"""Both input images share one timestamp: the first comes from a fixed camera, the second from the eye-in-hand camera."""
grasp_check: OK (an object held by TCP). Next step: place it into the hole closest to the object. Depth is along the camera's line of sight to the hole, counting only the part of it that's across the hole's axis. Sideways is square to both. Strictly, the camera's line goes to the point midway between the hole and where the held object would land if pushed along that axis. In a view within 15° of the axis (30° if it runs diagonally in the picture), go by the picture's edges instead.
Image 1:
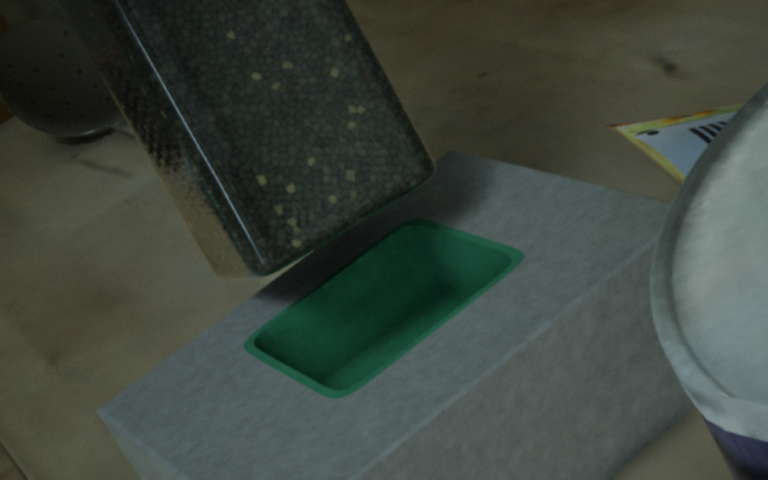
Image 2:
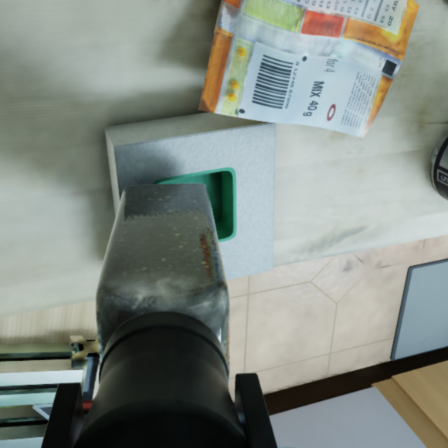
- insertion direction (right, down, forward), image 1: [0.45, 0.81, 0.39]
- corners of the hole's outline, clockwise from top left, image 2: (153, 183), (232, 169), (233, 236), (159, 252)

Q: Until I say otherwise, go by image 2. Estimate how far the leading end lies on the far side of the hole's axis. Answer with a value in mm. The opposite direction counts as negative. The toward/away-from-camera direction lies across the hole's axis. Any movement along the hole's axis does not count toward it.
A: -14.0

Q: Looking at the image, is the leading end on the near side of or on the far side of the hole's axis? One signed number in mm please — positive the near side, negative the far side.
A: 14.0
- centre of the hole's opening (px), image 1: (378, 301)
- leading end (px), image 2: (166, 220)
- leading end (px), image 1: (326, 230)
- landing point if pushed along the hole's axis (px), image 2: (161, 211)
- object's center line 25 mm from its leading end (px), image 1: (276, 141)

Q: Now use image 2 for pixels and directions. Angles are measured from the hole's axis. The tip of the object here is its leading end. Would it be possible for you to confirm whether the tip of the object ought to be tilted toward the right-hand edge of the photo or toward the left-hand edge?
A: It ought to be tilted toward the left-hand edge.

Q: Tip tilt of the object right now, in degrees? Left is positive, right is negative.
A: -12°
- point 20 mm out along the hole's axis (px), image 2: (205, 225)

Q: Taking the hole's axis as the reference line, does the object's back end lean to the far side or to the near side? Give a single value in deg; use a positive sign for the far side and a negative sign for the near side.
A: -11

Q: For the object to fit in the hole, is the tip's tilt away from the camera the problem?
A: Yes

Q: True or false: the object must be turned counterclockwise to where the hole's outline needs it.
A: True

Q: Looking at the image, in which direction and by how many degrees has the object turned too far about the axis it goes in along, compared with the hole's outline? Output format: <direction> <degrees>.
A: clockwise 2
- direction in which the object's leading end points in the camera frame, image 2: [-0.01, -0.29, 0.96]
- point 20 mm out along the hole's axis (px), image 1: (339, 233)
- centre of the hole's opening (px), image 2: (195, 211)

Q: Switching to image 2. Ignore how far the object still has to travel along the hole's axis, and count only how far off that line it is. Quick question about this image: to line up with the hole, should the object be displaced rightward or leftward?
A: It should be displaced rightward.

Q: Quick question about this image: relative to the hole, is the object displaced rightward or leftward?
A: It's displaced leftward.
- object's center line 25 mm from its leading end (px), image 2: (166, 238)
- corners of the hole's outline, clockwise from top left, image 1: (245, 342), (409, 221), (521, 257), (342, 396)
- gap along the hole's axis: 12.8 mm
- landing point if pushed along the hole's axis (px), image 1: (350, 272)
